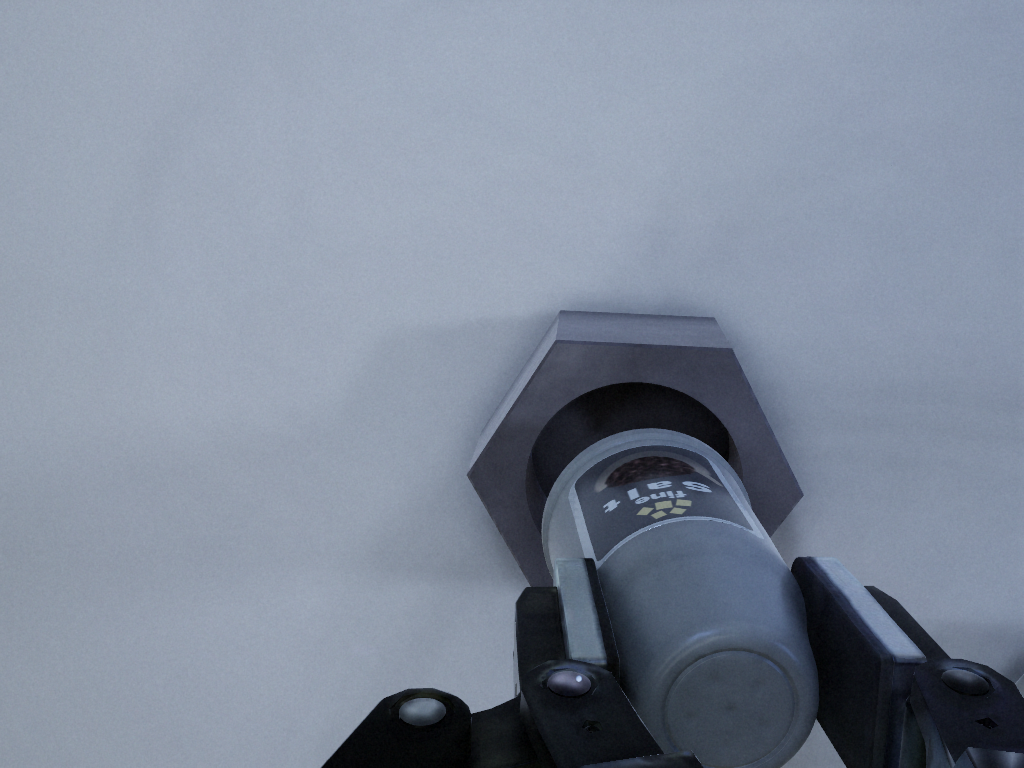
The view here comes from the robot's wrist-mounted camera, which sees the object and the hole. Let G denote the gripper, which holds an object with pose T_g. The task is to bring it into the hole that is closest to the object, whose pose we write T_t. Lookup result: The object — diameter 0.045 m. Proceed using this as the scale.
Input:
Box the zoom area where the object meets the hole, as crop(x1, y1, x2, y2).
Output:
crop(210, 158, 820, 768)
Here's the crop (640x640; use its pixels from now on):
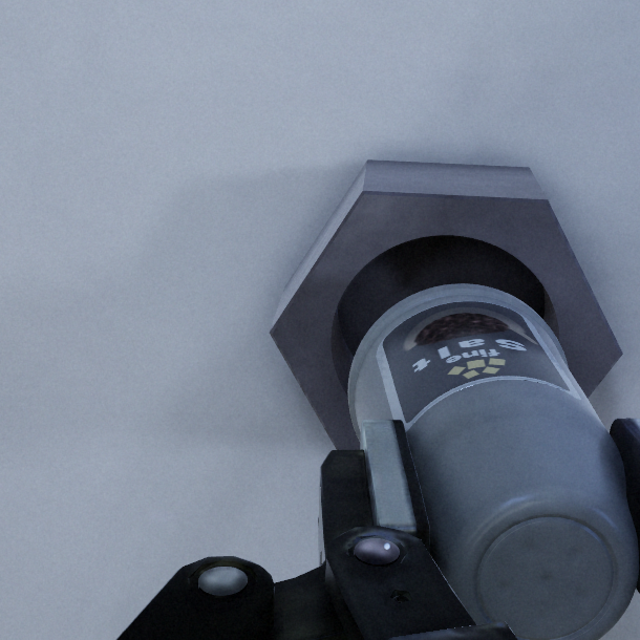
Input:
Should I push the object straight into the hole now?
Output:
No. Swing the object's tail end 7° left and 2° away from the camera, pivoting on its leading end. Shift the object 4.0 mm toward the camera. Then push it straight in.
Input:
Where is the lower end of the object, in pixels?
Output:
(456, 386)
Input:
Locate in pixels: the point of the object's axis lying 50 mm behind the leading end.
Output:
(510, 505)
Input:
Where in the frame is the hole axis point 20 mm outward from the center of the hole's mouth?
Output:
(448, 382)
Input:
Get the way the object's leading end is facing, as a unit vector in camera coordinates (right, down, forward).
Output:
[-0.04, -0.23, 0.97]
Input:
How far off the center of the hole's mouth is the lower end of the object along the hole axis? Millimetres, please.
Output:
13.5 mm
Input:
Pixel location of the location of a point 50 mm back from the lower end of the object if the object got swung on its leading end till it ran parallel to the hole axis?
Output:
(472, 519)
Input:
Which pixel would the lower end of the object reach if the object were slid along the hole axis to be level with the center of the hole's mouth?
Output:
(452, 360)
